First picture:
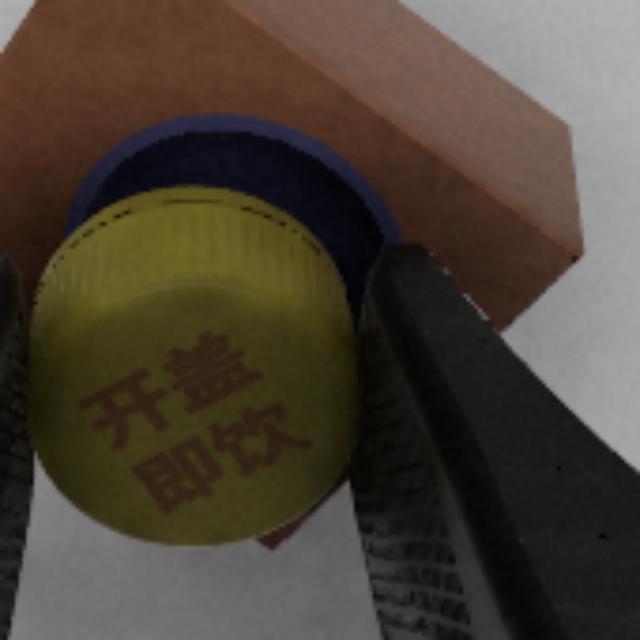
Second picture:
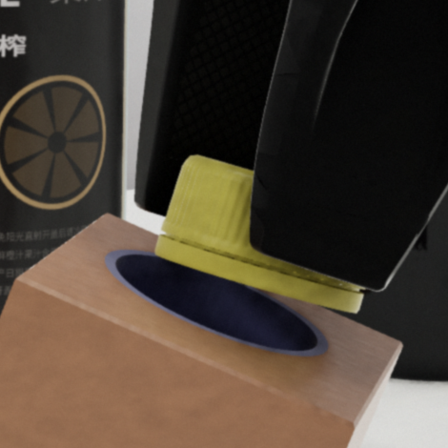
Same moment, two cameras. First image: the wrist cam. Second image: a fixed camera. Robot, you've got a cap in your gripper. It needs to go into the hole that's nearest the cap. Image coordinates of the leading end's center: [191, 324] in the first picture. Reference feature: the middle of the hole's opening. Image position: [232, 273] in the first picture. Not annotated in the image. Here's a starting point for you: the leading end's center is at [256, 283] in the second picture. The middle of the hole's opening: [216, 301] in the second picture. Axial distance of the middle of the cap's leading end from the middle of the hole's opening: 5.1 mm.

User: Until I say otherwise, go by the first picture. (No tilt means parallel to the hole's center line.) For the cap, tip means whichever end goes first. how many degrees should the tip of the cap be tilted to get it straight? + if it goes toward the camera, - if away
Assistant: +4°
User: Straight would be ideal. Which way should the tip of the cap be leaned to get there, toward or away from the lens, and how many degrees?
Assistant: Toward the lens, 4°
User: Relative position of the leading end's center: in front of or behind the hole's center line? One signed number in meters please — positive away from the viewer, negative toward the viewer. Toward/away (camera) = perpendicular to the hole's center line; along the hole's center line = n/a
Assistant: 0.0038
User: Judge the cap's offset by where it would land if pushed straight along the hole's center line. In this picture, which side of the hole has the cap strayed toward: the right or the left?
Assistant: It has strayed toward the left.
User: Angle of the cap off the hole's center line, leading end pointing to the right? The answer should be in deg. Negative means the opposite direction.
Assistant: -12
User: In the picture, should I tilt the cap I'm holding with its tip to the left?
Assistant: No
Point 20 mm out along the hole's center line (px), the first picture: [190, 393]
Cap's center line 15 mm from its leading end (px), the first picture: [193, 420]
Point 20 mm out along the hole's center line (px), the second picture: [268, 176]
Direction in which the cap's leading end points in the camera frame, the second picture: [-0.28, 0.96, -0.03]
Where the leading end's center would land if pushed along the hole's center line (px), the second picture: [242, 314]
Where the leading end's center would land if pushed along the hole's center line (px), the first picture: [201, 296]
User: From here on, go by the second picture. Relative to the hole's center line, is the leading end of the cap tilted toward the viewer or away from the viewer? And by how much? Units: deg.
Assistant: Toward, 11 deg
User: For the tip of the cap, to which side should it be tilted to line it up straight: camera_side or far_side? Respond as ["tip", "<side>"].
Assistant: ["tip", "far_side"]
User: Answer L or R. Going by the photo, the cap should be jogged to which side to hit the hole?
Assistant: L
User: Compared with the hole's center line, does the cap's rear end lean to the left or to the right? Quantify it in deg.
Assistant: Left, 6 deg
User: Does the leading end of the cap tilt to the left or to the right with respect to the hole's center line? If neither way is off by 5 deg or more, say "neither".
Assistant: Right
